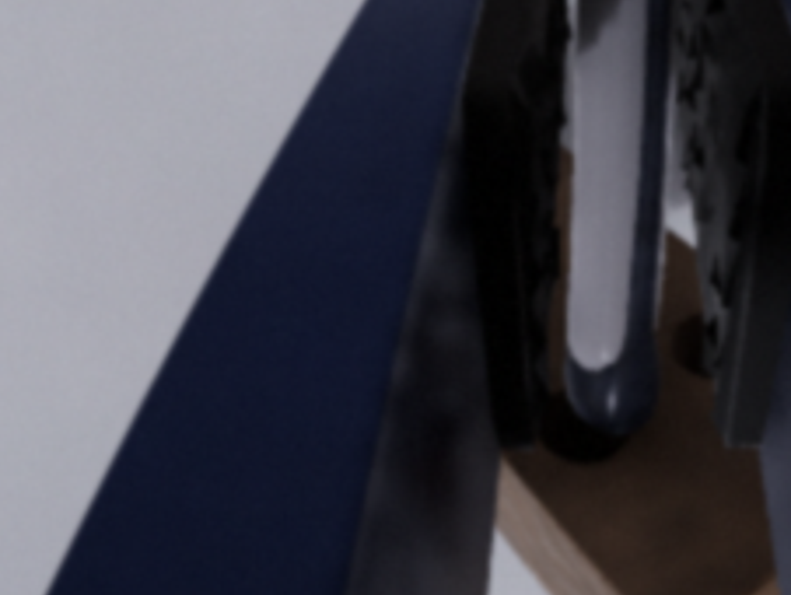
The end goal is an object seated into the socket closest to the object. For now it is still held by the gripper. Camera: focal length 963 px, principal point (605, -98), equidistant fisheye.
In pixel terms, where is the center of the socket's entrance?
(582, 423)
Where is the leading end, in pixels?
(612, 414)
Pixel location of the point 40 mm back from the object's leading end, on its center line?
(615, 73)
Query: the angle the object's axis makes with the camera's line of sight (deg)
52°
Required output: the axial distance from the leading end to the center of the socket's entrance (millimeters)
2 mm
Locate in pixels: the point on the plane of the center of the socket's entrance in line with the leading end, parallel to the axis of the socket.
(614, 424)
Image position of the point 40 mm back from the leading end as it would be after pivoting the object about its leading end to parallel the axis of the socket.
(565, 118)
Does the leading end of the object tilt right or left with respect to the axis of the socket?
Left
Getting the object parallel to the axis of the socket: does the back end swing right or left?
Left
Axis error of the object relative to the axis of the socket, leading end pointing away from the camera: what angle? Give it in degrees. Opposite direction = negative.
-12
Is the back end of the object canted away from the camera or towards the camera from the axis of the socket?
Away
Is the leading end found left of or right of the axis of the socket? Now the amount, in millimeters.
Right, 3 mm
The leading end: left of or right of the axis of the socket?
Right
